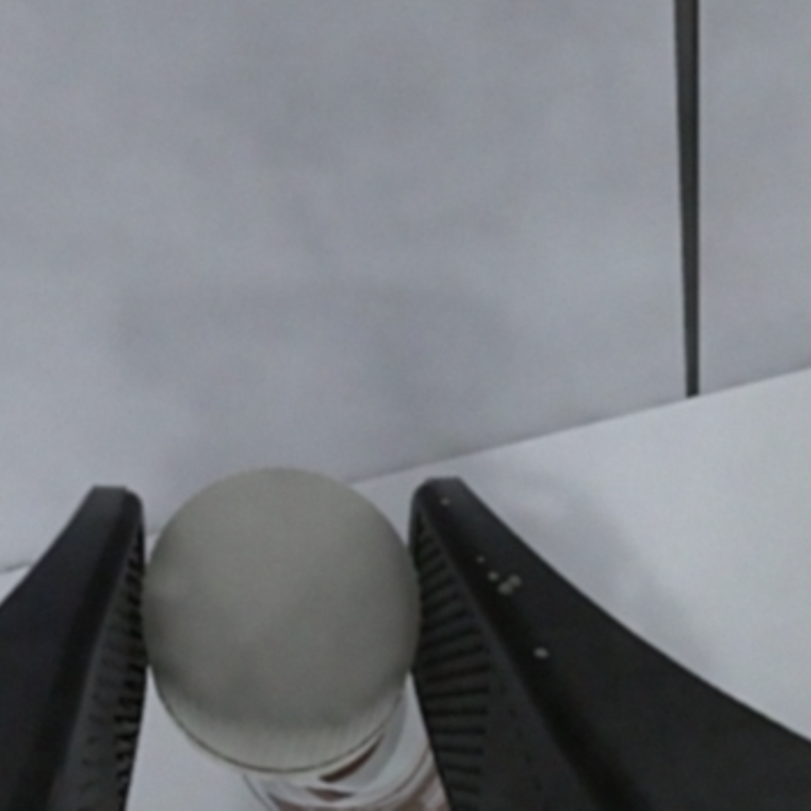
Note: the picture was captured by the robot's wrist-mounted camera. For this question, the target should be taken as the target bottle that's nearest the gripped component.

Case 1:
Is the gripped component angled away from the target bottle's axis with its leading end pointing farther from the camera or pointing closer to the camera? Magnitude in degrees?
farther, 15°
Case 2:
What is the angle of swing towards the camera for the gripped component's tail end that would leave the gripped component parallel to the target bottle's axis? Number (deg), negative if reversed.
-15
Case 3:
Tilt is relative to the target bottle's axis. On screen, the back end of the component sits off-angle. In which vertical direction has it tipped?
Up
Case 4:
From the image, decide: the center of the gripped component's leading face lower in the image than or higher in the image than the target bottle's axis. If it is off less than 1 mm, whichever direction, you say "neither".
higher
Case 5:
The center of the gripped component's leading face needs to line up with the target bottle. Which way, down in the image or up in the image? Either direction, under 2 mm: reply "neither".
down
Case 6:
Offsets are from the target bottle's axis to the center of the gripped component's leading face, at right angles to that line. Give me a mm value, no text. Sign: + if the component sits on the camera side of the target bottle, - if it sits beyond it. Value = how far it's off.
-2.5
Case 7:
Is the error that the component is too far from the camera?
Yes
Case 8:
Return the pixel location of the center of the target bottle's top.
(309, 692)
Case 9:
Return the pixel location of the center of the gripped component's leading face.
(277, 640)
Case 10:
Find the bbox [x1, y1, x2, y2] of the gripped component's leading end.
[149, 522, 408, 781]
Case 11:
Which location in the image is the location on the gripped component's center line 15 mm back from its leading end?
(280, 587)
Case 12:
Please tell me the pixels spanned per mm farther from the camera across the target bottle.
7.6
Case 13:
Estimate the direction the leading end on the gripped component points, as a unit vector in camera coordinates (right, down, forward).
[0.02, 0.67, 0.74]
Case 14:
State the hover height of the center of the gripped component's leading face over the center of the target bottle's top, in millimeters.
9.5 mm
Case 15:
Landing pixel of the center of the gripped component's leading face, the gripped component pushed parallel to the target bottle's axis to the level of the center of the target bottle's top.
(302, 651)
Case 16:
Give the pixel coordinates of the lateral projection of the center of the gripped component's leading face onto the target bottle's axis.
(284, 684)
